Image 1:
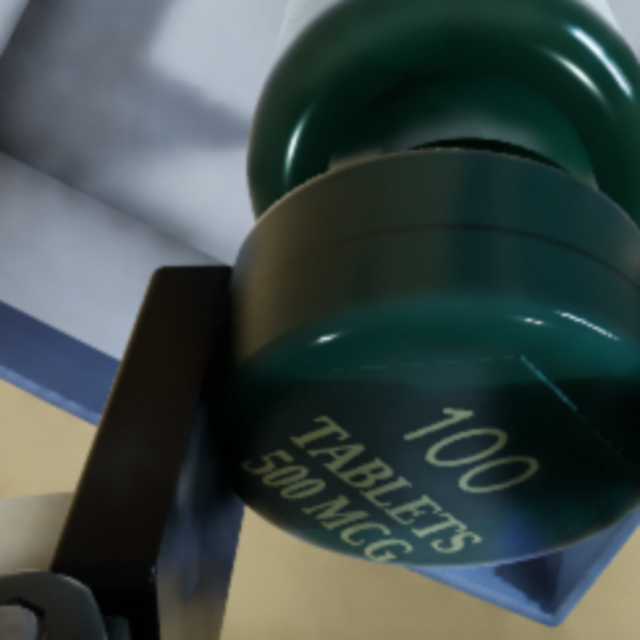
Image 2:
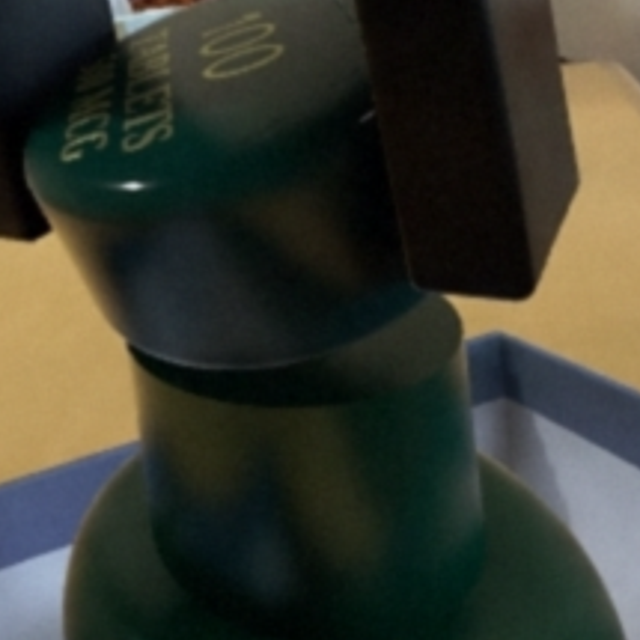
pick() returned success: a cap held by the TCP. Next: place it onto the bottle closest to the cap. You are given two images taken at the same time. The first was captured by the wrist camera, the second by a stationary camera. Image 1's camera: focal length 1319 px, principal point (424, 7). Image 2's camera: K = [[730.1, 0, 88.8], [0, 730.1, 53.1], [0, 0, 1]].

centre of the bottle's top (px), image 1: (466, 279)
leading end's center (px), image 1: (442, 290)
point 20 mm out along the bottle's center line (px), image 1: (476, 393)
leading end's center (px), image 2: (268, 213)
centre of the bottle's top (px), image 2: (283, 317)
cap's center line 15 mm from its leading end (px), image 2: (219, 90)
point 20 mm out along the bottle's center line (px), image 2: (258, 113)
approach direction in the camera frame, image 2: [0.14, 0.99, 0.07]
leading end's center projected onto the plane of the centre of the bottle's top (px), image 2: (279, 297)
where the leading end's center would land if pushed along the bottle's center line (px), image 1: (440, 246)
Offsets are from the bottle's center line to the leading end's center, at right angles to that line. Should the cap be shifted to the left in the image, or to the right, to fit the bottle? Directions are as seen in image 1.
It should be shifted to the right.
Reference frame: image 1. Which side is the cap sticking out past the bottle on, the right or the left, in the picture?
left
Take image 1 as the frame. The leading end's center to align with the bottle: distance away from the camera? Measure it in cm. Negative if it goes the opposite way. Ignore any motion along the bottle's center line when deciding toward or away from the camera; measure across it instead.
0.39
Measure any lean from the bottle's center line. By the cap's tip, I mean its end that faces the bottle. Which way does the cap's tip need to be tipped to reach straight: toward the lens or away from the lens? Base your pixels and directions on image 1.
Away from the lens, by 23°.
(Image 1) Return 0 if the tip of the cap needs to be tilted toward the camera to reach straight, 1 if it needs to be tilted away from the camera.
1
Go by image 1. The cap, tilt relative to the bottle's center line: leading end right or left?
right
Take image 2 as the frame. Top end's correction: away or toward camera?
away
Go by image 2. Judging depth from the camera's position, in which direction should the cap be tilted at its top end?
Away from the camera's position
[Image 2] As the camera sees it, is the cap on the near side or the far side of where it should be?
the far side
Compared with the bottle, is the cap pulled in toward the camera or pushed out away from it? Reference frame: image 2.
Pushed out
